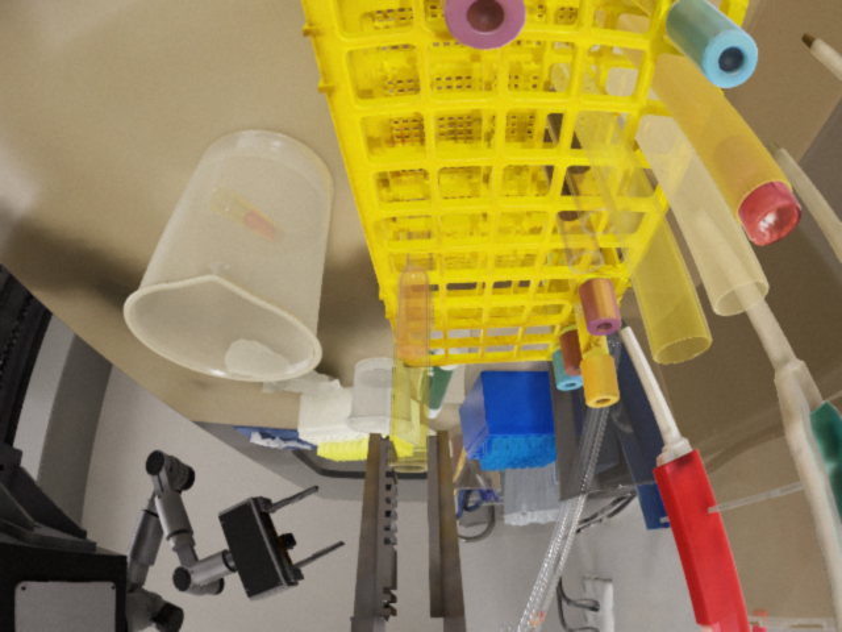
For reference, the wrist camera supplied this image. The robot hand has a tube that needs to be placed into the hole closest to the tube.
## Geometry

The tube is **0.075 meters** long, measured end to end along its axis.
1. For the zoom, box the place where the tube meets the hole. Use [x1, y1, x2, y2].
[330, 200, 510, 380]
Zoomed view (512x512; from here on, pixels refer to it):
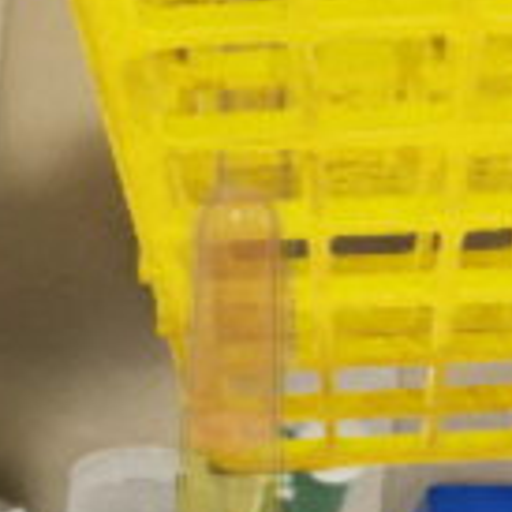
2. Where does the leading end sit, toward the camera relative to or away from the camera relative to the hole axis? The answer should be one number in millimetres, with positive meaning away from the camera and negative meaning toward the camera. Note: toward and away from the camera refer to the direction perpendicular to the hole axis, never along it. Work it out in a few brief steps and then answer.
Leading end at [240, 190], hole at [240, 193]
Gap along the axis ≈ 1.6 mm
Pushed straight in, it lands at [240, 180]
Its miss has a component of 12.1 px toward the camera
Scale that way ≈ 4.43 px/mm
Offset = 12.1 / 4.43 = 2.7 mm
Answer: -2.7
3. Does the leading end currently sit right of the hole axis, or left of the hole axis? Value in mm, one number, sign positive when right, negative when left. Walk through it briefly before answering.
Leading end at [240, 190], hole at [240, 193]
Gap along the axis ≈ 1.6 mm
Pushed straight in, it lands at [240, 180]
Its miss has a component of 0.5 px left
Scale that way ≈ 7.4 px/mm
Offset = 0.5 / 7.4 = 0.1 mm
Answer: -0.1
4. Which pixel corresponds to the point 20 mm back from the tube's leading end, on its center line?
[235, 316]
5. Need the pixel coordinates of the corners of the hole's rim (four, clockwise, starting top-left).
[168, 157], [300, 150], [307, 226], [185, 232]
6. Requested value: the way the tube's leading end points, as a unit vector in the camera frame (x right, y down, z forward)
[0.02, -0.85, 0.53]
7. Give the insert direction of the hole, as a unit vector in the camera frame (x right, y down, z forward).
[0.00, -0.87, 0.50]
